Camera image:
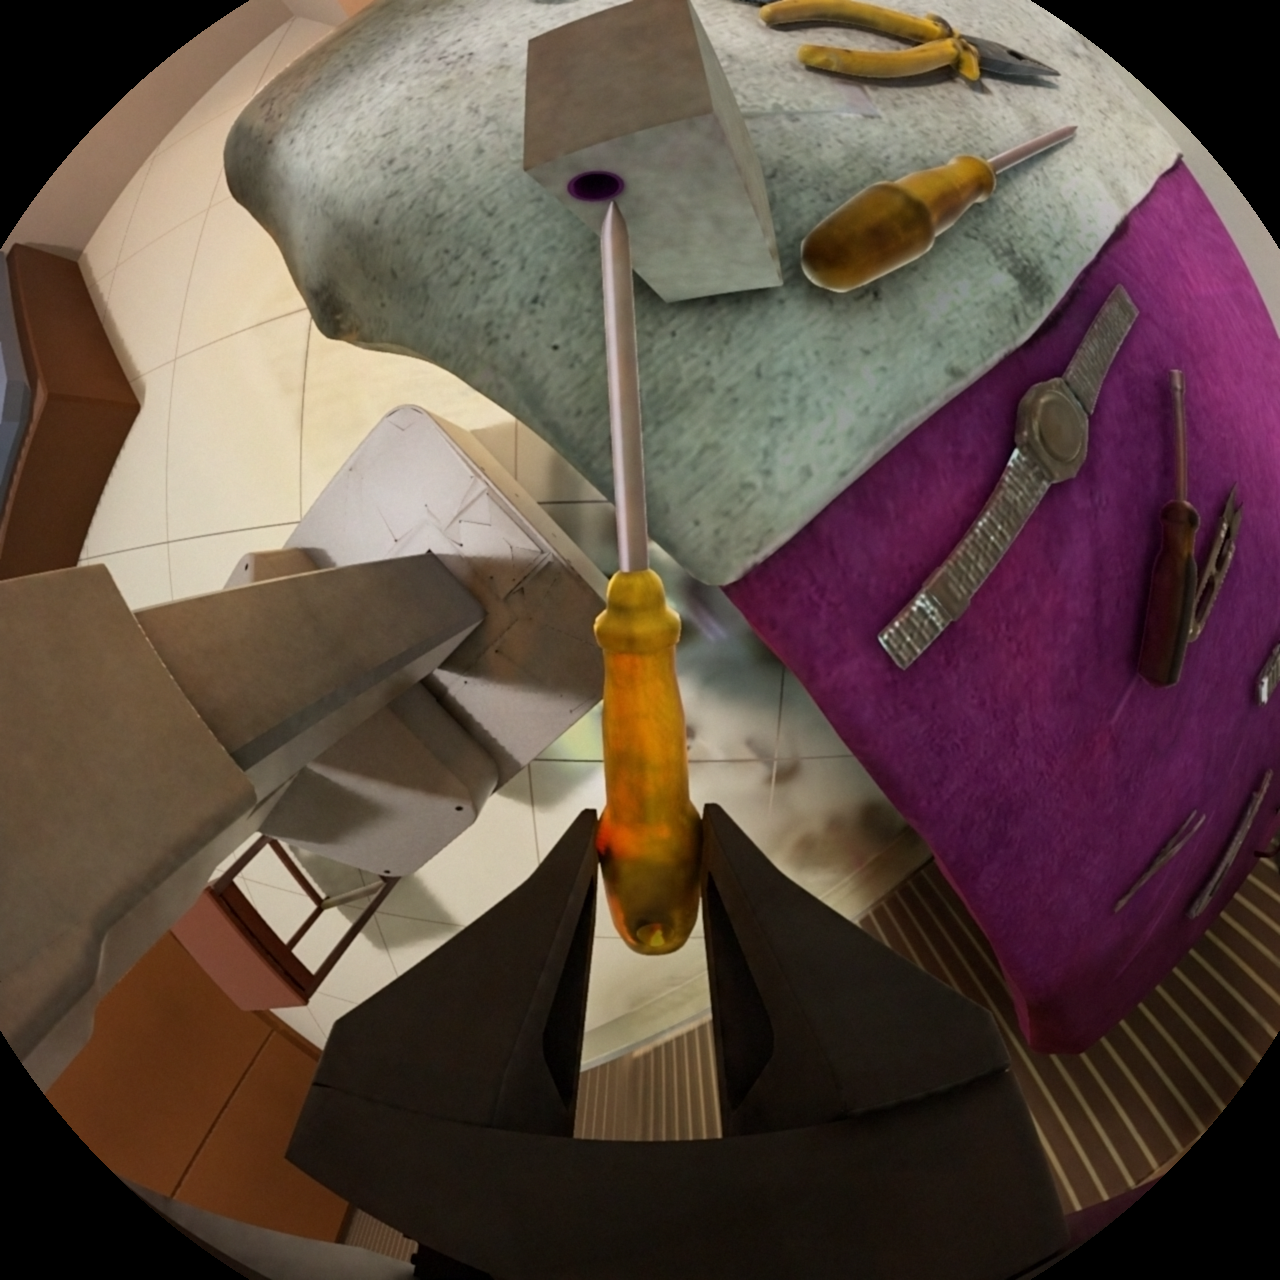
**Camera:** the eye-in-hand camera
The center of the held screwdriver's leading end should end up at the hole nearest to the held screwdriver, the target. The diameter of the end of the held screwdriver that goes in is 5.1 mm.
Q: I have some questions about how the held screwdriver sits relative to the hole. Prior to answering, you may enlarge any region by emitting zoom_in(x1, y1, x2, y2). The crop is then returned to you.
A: zoom_in(540, 100, 740, 300)
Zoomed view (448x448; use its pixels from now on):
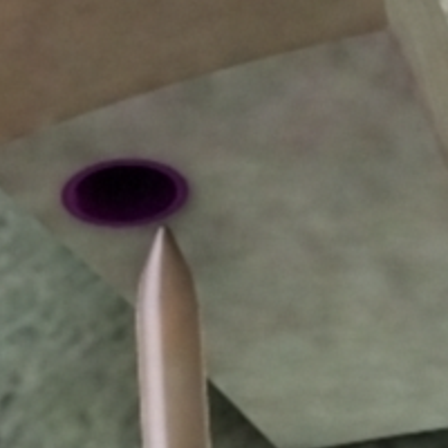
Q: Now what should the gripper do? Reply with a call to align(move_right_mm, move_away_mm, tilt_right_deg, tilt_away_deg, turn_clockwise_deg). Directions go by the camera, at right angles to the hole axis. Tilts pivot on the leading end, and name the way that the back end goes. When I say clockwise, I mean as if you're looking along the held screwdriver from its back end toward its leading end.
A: align(-3.0, -0.4, 1, -4, 0)
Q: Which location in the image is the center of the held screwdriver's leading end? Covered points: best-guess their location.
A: [164, 229]
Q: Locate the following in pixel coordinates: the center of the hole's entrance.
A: [124, 194]
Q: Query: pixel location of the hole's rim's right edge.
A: [177, 190]
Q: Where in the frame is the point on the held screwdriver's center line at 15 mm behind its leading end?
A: [172, 379]
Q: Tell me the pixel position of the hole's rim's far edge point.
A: [127, 221]
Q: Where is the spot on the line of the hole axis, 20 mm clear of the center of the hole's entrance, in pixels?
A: [136, 382]
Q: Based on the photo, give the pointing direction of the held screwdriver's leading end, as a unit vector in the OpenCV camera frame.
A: [-0.05, -0.96, -0.29]
